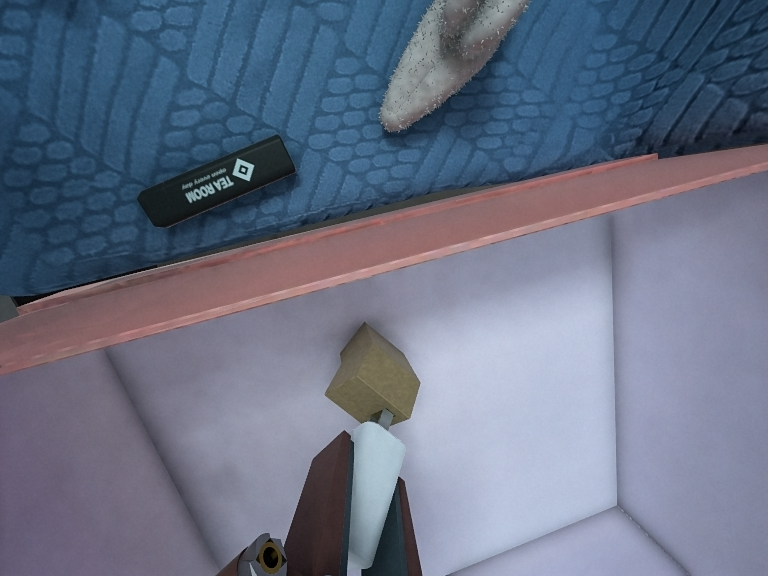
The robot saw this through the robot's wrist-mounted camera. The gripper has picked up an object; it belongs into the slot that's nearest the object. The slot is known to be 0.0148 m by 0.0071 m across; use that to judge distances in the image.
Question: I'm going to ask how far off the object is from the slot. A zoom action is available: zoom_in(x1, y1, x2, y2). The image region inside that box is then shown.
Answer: zoom_in(300, 360, 430, 490)
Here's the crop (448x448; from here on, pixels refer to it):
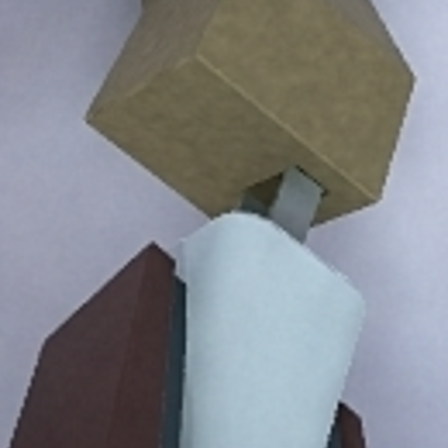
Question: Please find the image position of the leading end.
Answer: (282,191)
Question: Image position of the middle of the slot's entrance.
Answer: (285,191)
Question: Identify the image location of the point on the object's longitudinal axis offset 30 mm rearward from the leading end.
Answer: (206,383)
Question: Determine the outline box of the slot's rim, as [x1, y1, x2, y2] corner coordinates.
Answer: [240, 165, 332, 216]
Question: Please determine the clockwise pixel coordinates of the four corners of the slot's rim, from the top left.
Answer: (240,190), (297,165), (332,193), (273,216)
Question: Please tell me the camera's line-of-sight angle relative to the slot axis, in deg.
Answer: 61 degrees
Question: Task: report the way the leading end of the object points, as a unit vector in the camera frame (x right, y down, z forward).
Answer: [0.33, -0.53, 0.78]
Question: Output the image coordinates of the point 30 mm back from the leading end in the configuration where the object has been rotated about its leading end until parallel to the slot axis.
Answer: (209,389)
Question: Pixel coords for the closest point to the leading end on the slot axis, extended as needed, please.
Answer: (282,198)
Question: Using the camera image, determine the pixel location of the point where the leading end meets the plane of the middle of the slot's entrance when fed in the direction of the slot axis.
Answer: (285,184)
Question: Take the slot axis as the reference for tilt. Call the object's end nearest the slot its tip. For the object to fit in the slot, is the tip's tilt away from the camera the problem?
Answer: Yes
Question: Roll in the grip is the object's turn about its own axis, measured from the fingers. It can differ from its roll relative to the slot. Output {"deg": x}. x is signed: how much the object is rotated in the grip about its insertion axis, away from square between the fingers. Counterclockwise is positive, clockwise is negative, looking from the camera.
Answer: {"deg": 7}
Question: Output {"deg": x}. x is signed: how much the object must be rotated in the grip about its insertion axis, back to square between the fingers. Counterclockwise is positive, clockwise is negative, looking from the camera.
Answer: {"deg": -7}
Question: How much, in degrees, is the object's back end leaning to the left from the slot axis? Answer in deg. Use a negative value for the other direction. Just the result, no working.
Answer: 1
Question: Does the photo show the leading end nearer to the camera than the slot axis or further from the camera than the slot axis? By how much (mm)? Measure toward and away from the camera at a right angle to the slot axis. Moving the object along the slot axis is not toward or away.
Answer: nearer, 1.9 mm
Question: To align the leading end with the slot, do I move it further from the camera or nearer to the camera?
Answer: further
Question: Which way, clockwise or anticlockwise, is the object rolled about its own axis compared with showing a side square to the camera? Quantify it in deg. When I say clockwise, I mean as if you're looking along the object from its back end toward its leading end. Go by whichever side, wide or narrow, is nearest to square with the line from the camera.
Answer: clockwise, 22 degrees
